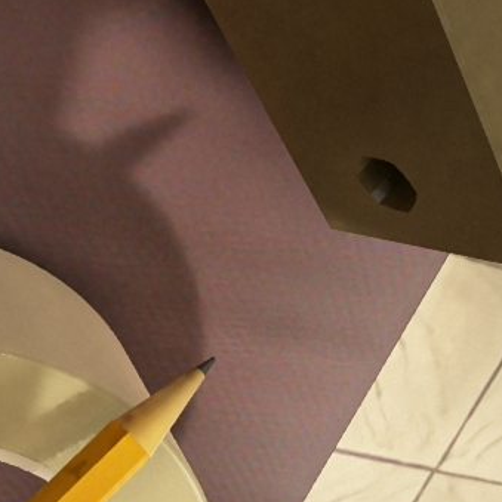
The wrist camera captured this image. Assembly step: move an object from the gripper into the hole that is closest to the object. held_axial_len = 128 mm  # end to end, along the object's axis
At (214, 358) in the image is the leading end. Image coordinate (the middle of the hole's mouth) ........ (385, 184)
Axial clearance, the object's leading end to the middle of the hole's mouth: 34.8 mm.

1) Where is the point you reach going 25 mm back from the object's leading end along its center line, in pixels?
(90, 478)

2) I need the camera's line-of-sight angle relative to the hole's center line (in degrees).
60 degrees

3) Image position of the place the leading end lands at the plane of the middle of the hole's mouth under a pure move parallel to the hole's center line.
(374, 194)

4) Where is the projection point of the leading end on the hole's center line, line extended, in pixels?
(220, 353)

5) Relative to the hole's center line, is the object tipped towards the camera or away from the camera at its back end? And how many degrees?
0 degrees

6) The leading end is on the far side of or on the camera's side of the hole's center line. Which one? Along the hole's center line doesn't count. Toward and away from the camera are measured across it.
far side

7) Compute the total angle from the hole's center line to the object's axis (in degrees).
1 degree
